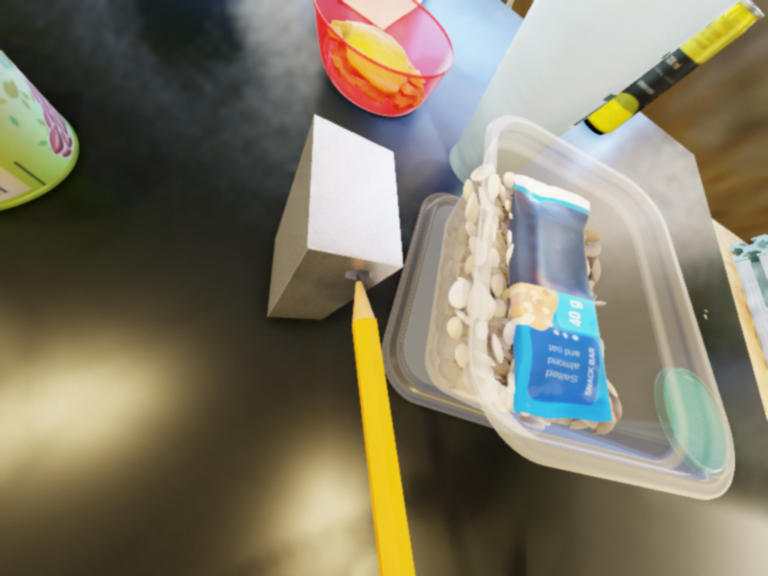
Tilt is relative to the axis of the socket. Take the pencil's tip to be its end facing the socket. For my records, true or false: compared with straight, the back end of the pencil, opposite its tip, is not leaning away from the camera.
True

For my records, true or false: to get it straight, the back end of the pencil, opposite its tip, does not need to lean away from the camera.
False

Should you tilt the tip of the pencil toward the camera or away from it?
toward

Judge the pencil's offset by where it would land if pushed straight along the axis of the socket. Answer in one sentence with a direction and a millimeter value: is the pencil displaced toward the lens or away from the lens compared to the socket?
It is displaced 2.5 mm toward the lens.

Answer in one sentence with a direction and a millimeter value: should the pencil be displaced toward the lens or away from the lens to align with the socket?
It should be displaced 2.5 mm away from the lens.

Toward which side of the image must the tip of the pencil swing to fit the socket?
Right

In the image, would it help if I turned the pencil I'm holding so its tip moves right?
Yes
